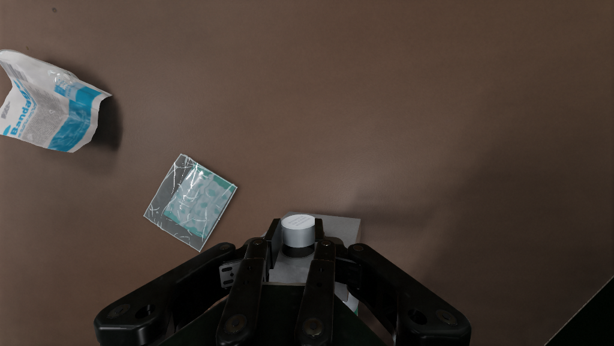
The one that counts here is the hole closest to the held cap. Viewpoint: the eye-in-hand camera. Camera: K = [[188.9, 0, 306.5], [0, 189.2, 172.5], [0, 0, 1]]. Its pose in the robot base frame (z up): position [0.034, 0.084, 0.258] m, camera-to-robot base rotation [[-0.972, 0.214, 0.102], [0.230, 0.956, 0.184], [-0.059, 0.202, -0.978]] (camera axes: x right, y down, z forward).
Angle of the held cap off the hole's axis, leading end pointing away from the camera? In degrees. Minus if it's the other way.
-2
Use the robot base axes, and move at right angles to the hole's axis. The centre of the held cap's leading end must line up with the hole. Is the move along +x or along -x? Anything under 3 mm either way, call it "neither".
neither
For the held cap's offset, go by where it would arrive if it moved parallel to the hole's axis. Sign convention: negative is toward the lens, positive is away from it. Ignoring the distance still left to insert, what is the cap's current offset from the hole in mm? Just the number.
-3
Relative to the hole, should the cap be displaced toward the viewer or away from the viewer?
Away from the viewer
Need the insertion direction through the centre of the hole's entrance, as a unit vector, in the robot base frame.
[0.17, 0.98, 0.00]
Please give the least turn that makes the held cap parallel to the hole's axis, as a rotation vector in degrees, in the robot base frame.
[-2, 0, 1]
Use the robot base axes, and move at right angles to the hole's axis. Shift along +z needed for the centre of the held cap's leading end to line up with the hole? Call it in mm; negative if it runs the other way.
-3
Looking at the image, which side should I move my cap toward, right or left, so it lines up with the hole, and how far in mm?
Left, 1 mm
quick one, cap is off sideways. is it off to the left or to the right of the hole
to the right
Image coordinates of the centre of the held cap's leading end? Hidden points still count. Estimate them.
[300, 238]
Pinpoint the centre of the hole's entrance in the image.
[299, 246]
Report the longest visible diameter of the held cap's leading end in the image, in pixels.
35 px
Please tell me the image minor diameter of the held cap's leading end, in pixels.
17 px
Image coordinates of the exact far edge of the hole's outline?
[298, 237]
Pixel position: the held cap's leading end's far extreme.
[299, 230]
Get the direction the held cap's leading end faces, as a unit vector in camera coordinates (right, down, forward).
[0.04, 0.99, 0.16]
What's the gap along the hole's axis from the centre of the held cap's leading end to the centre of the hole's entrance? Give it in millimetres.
10 mm
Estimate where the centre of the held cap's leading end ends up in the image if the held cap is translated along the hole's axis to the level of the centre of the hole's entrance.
[300, 248]
